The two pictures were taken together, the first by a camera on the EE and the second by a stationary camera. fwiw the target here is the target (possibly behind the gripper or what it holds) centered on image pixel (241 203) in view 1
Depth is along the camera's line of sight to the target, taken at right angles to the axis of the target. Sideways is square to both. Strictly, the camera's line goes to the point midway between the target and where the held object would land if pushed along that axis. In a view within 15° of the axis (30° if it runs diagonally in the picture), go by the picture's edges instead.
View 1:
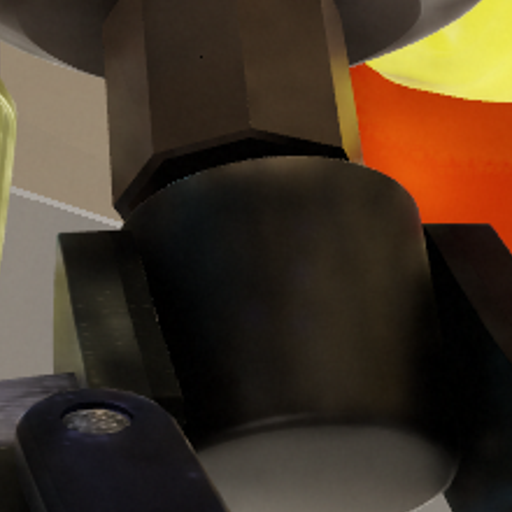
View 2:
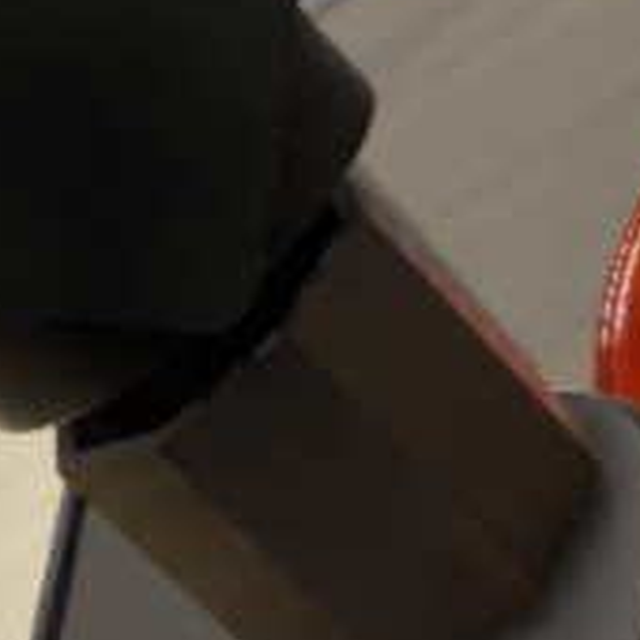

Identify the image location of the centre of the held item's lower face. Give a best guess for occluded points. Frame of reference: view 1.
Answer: [265, 236]
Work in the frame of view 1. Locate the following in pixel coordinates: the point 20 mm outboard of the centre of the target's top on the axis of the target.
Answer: [260, 385]
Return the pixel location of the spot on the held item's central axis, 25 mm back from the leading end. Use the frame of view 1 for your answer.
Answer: [296, 473]
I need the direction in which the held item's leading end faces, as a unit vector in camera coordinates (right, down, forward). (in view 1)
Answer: [-0.03, -0.84, 0.55]
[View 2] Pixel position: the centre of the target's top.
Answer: [202, 309]
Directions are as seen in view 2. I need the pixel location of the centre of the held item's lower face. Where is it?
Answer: [182, 251]
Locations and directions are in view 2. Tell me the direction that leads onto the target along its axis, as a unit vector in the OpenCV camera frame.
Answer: [0.62, 0.69, 0.37]
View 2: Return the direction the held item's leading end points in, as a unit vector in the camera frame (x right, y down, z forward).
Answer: [0.61, 0.72, 0.34]
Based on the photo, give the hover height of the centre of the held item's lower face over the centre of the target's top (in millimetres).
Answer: 2.6 mm
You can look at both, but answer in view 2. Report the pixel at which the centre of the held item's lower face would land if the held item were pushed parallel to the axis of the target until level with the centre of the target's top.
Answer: [211, 280]
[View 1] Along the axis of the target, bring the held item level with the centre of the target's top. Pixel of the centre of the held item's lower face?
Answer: [262, 214]
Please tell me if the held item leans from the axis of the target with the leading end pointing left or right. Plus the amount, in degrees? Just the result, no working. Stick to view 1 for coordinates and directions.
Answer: Left, 1 degree
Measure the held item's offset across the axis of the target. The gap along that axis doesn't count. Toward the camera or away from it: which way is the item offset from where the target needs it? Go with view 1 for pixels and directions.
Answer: Away
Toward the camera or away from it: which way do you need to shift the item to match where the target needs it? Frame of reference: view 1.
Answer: Toward
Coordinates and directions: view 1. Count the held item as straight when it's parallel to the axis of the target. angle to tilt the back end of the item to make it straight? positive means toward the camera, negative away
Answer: +2°
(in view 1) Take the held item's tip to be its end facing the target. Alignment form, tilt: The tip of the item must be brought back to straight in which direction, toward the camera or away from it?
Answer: The tip must be brought back 2° away from the camera.
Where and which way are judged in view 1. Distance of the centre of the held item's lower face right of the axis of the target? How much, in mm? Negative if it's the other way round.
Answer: 2.0
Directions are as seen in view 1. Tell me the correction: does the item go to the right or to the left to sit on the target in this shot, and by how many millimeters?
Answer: To the left, 2.0 millimeters
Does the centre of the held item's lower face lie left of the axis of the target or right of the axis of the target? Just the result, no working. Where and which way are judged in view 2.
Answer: Right
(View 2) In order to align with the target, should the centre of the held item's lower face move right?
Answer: No
